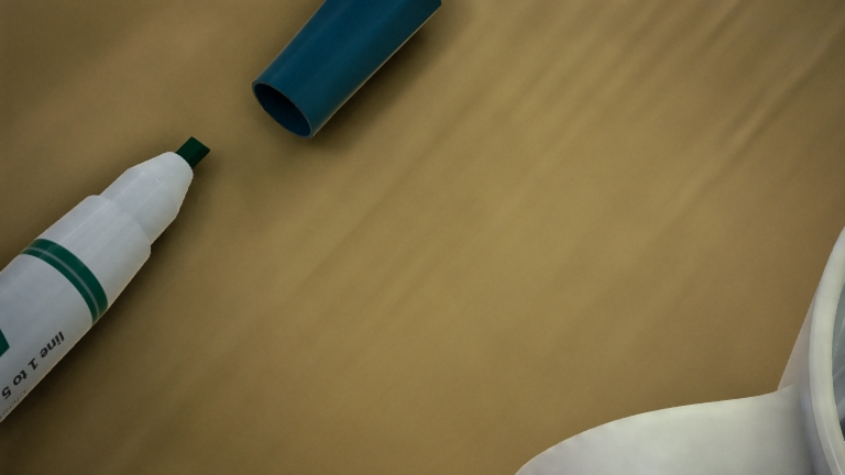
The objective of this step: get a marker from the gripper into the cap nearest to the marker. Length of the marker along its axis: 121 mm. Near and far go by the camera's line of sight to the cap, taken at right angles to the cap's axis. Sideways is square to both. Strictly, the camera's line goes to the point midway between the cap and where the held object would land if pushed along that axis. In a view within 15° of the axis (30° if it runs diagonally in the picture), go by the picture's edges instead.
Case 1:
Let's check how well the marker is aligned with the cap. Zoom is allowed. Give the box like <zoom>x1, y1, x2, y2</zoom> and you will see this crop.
<zoom>80, 10, 360, 290</zoom>
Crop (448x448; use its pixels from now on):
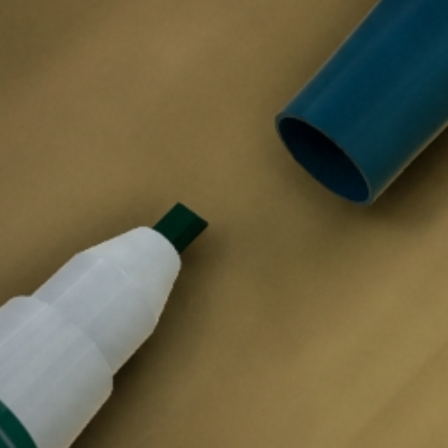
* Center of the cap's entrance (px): [323, 159]
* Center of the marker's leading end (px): [200, 209]
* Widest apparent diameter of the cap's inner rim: 116 px
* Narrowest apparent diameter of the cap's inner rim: 38 px
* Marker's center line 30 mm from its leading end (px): [27, 384]
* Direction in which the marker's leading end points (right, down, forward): [0.60, -0.65, 0.47]
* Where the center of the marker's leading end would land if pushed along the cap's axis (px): [267, 139]
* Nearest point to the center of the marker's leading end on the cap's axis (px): [256, 231]
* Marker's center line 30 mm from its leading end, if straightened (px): [22, 399]

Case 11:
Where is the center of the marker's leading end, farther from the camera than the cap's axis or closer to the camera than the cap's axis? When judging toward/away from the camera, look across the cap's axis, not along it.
Farther

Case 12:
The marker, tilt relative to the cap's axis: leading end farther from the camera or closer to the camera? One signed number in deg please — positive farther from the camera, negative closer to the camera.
+9

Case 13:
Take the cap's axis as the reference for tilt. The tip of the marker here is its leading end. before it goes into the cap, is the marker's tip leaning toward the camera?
no
